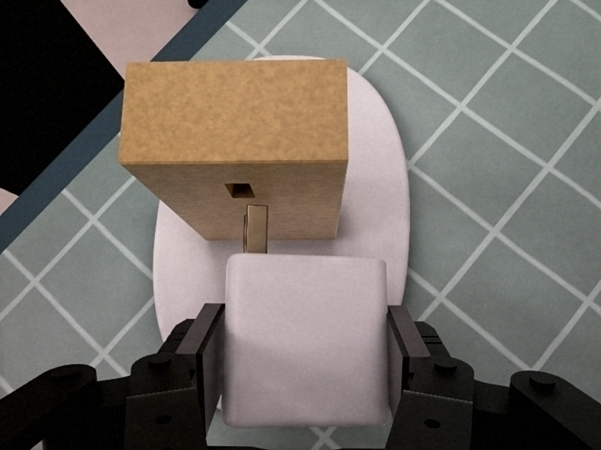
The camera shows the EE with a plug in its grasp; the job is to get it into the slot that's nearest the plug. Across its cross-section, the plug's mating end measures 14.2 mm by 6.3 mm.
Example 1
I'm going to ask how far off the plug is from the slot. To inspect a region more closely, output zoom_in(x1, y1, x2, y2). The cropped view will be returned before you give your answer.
zoom_in(110, 130, 380, 400)
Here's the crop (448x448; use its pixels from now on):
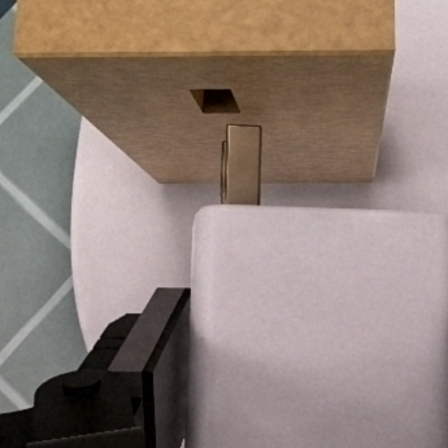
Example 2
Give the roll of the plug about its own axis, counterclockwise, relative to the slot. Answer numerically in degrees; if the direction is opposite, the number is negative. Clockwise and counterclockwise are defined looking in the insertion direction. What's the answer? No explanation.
-12
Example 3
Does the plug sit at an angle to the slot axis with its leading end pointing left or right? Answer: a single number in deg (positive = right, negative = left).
0
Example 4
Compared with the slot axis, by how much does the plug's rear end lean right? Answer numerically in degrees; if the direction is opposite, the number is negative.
0
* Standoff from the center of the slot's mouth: 3.5 mm
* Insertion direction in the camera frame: [0.00, -0.98, 0.22]
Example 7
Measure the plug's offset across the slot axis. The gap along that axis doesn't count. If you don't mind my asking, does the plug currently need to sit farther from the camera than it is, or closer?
closer
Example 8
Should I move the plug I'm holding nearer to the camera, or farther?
I should move it nearer.
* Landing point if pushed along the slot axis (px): [241, 115]
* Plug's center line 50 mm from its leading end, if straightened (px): [234, 416]
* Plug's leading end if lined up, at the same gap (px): [215, 120]
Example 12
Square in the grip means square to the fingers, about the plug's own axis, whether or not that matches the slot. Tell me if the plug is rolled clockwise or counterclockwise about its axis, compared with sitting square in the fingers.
Clockwise
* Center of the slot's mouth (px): [216, 101]
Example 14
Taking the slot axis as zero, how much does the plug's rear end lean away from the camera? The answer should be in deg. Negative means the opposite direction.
0
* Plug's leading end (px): [241, 133]
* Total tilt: 0°
